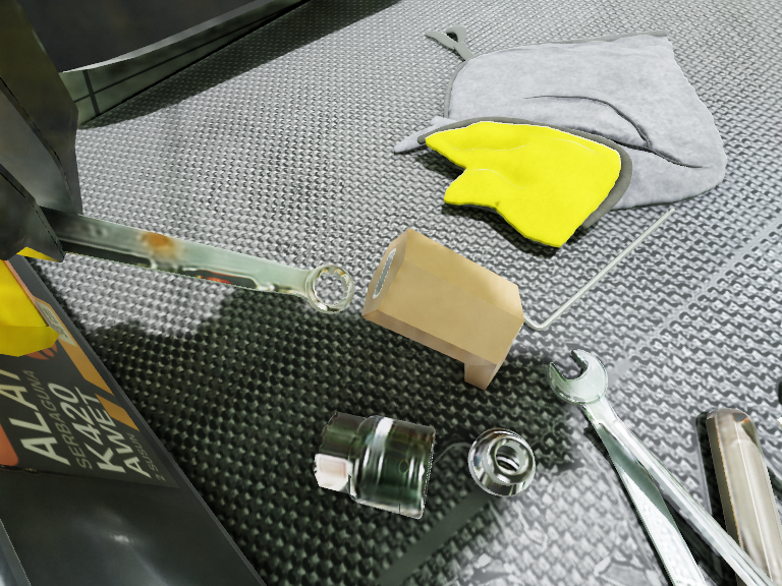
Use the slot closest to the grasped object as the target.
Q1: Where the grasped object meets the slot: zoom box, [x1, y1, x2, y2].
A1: [130, 110, 420, 400]
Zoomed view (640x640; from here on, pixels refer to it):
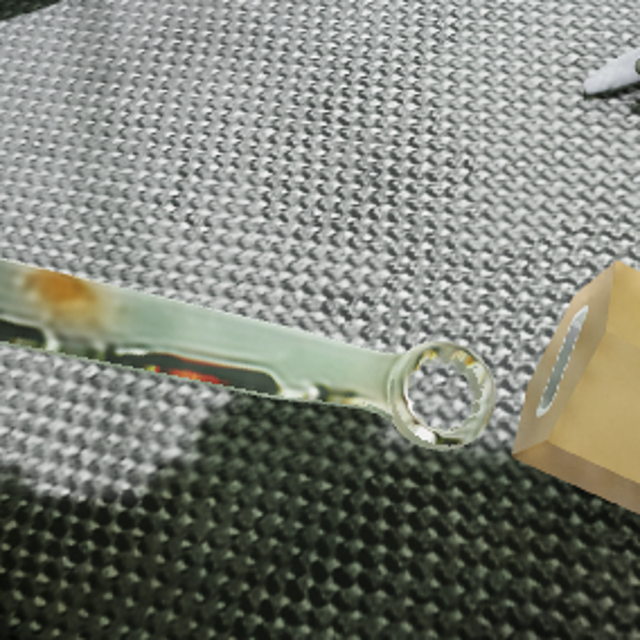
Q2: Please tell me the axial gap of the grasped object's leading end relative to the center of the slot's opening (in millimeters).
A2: 6.2
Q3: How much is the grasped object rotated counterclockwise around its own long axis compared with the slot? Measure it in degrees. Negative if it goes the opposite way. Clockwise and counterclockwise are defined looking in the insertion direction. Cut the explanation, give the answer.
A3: 1
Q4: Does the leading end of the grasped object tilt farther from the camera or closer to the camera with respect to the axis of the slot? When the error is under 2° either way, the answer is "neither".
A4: farther
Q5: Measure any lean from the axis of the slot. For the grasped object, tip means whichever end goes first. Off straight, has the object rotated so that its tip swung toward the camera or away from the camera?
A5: Away from the camera
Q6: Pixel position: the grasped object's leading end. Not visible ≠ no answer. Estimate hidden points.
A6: (492,407)
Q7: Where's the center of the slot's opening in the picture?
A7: (562,360)
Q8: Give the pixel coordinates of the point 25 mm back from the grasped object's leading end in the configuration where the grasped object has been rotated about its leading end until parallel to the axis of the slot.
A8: (333,334)
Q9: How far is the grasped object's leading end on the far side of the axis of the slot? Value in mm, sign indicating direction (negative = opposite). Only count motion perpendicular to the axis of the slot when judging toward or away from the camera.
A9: 1.5
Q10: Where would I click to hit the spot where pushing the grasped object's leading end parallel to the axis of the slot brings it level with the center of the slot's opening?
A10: (529,424)
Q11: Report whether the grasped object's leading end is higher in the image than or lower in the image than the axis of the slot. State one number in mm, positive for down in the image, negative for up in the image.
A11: 10.9
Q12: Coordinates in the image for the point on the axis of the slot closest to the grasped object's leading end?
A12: (525,342)
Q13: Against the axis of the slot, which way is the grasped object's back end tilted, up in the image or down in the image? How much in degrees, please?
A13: 10° down
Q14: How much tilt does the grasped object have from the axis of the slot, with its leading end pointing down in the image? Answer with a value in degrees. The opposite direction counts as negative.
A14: -10
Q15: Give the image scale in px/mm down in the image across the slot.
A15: 6.7
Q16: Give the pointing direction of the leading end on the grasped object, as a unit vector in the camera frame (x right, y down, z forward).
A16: [0.88, 0.23, 0.42]
